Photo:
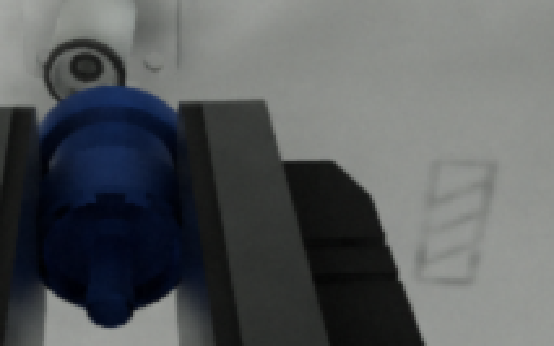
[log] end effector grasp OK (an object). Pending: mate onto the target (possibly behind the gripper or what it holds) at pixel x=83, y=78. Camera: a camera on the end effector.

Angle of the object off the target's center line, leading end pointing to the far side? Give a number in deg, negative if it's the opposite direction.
-1

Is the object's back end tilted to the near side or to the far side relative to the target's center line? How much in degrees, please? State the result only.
far side, 1°

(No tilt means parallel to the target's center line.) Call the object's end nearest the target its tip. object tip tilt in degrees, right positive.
-6
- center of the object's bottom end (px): (111, 150)
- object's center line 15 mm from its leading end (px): (112, 253)
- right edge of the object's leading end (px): (189, 160)
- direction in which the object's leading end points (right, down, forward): [0.05, -0.59, 0.81]
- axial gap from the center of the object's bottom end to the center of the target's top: 13 mm
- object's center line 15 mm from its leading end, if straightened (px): (94, 248)
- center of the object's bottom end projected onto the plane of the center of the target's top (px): (123, 81)
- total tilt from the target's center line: 6°
